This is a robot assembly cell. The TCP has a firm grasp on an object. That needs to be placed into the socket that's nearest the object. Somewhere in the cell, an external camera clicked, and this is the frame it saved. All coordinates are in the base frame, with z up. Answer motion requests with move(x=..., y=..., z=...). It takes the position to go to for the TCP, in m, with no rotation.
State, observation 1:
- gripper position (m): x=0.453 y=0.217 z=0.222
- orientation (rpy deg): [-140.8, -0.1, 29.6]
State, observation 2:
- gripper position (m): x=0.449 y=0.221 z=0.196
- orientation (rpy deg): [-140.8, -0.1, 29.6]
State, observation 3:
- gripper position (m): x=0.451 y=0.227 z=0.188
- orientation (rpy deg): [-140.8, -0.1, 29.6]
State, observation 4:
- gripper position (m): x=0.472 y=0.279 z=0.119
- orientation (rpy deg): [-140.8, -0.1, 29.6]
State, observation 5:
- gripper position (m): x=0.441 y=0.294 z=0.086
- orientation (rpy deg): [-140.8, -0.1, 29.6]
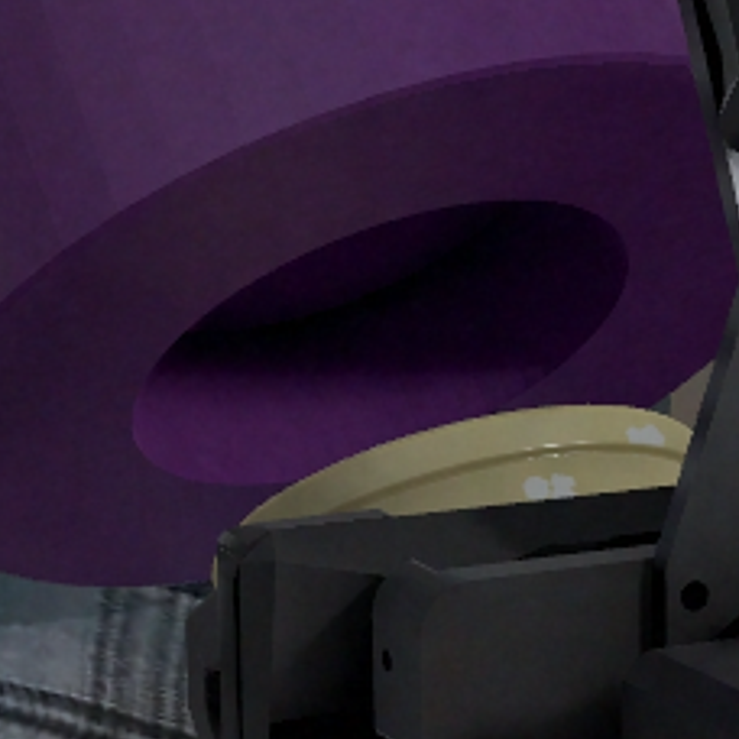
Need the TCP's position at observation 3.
x=0.451 y=0.227 z=0.188
